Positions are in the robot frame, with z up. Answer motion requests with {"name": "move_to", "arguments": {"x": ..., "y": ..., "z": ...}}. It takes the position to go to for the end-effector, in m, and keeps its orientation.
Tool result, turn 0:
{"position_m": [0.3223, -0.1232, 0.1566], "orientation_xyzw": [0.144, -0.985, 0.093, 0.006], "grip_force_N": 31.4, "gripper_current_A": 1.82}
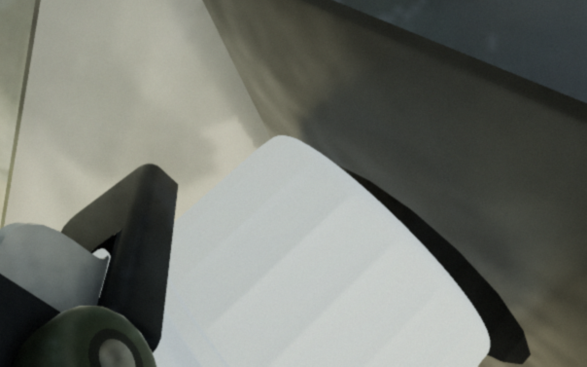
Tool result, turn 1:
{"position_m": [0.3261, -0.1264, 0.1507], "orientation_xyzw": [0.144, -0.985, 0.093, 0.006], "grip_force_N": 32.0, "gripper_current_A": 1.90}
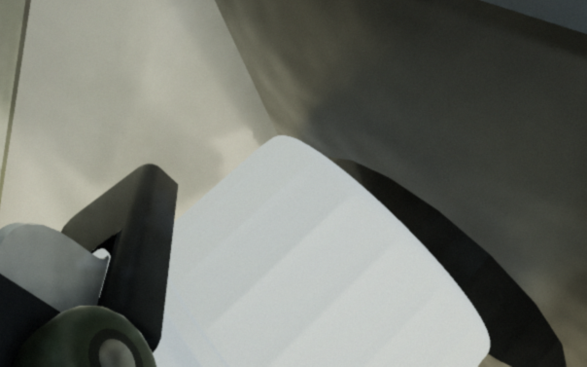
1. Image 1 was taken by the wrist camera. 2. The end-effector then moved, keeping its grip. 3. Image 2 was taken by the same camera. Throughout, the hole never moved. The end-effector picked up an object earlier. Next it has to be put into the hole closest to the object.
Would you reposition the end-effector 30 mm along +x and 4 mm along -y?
{"name": "move_to", "arguments": {"x": 0.3561, "y": -0.1304, "z": 0.1507}}
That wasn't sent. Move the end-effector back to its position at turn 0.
{"name": "move_to", "arguments": {"x": 0.3223, "y": -0.1232, "z": 0.1566}}
